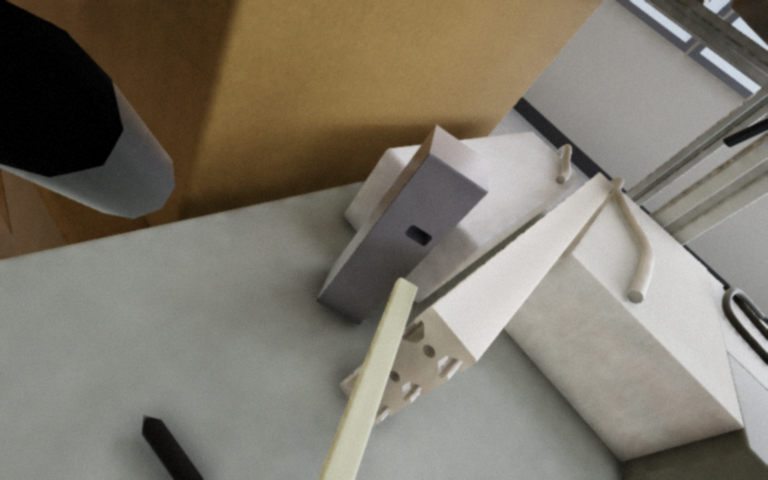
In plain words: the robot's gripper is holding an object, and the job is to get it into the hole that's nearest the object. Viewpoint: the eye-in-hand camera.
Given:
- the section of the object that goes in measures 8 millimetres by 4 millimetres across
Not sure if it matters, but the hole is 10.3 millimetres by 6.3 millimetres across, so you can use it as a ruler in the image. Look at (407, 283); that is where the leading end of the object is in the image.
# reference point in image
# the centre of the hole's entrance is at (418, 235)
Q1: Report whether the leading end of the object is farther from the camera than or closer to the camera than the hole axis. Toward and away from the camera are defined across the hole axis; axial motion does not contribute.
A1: farther

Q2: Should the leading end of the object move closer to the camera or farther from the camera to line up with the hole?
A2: closer

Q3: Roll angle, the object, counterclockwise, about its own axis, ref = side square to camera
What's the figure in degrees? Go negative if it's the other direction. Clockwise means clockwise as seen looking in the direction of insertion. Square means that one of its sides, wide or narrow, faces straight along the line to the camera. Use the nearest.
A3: -13.6

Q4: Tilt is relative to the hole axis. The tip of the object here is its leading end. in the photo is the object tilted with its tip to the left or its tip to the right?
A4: right

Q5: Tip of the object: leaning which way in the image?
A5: Right

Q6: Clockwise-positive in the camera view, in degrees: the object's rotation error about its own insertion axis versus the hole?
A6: -5.5°

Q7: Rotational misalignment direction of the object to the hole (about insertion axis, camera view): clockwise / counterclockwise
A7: counterclockwise

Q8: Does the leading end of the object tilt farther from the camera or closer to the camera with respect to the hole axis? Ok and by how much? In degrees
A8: closer, 2.9 degrees

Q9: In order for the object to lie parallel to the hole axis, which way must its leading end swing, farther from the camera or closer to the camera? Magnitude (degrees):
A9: farther, 2.9 degrees

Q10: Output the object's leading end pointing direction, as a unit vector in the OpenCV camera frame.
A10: [0.30, -0.61, 0.73]

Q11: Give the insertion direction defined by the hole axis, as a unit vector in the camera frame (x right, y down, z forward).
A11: [0.20, -0.60, 0.78]

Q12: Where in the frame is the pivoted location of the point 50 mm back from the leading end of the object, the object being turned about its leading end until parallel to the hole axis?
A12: (379, 415)

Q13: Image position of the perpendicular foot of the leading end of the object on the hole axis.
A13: (411, 271)

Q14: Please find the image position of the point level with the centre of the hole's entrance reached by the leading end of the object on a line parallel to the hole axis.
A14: (414, 248)
